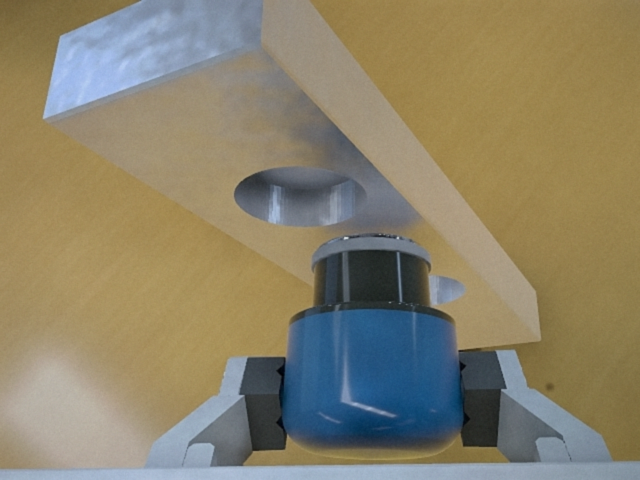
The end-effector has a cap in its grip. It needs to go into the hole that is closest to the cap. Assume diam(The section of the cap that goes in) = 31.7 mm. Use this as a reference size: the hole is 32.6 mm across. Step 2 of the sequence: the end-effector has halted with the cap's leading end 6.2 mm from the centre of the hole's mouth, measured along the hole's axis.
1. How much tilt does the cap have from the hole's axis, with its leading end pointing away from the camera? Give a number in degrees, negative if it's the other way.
-1
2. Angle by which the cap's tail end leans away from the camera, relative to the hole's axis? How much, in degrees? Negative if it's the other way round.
1
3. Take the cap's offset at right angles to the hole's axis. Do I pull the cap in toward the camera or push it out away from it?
Pull it in toward the camera, 19.4 mm.
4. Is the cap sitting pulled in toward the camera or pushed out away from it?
Pushed out away from the camera, 19.4 mm.
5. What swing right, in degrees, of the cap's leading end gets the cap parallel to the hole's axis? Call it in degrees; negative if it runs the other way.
0
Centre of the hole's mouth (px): (300, 199)
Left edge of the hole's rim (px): (234, 198)
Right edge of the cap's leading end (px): (426, 254)
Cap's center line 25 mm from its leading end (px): (371, 345)
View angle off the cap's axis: 69°
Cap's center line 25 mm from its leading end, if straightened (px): (371, 345)
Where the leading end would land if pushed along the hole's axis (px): (370, 232)
